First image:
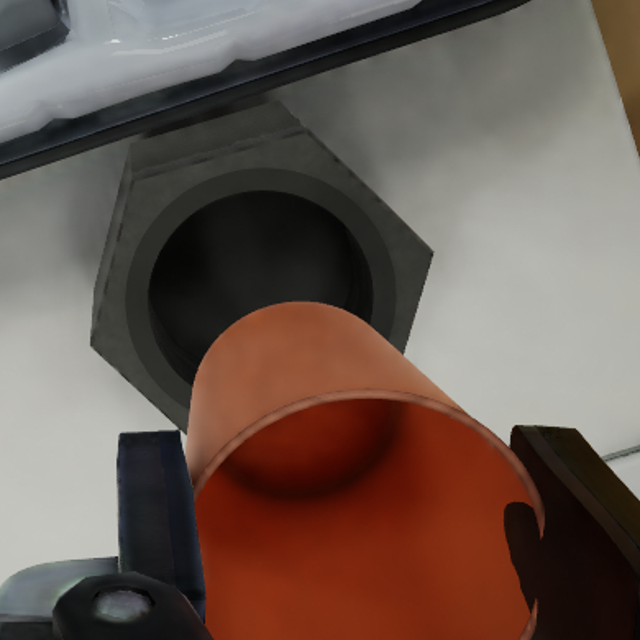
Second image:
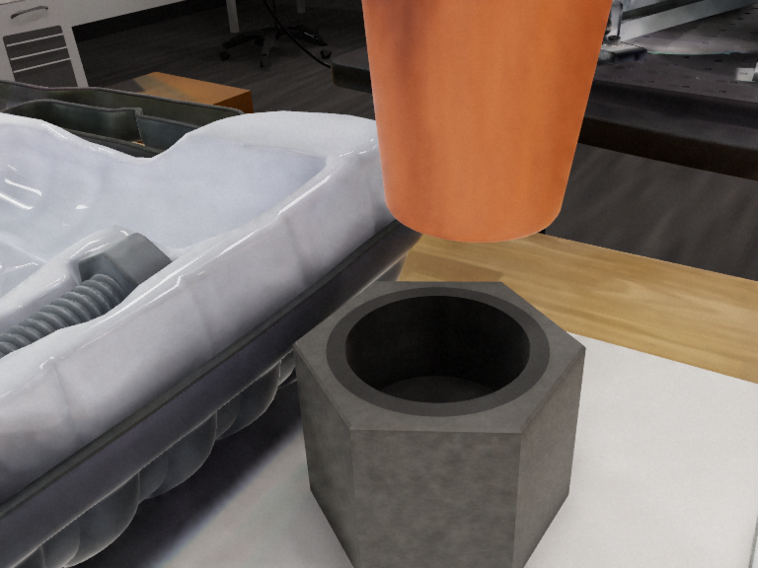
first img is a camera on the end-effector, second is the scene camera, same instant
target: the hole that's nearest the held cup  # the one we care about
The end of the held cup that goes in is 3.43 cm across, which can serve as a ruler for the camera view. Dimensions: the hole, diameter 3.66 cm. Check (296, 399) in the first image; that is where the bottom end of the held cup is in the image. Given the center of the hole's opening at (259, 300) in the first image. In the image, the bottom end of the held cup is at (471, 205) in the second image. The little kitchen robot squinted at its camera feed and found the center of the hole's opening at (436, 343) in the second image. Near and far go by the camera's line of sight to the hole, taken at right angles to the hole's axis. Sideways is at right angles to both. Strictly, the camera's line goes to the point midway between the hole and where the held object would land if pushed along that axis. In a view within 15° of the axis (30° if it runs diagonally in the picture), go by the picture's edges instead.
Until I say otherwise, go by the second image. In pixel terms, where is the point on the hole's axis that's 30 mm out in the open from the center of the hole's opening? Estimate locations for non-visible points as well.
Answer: (435, 204)
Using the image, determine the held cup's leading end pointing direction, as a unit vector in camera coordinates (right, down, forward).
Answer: [0.00, 0.86, 0.51]
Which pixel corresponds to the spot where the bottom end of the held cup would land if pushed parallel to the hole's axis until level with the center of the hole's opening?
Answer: (468, 353)
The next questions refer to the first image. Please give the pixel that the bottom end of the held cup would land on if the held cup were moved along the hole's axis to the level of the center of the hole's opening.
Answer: (273, 339)
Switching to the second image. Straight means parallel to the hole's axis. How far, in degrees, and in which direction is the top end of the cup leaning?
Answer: 2° to the right
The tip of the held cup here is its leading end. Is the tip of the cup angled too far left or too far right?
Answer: Too far left
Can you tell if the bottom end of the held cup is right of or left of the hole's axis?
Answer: Right
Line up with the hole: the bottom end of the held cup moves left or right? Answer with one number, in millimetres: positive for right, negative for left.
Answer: -6.2
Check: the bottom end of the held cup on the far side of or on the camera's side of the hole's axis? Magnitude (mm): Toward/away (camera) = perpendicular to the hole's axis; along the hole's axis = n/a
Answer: 3.1 mm to the camera's side
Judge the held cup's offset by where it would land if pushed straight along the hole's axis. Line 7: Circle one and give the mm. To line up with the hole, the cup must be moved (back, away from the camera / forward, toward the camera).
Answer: Back, away from the camera, 3.1 mm
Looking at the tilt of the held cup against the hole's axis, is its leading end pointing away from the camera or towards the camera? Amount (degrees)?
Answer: 1° away
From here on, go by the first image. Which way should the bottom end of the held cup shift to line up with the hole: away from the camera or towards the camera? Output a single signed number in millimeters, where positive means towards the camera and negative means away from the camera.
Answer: 6.9
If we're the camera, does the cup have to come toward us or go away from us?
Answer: toward us
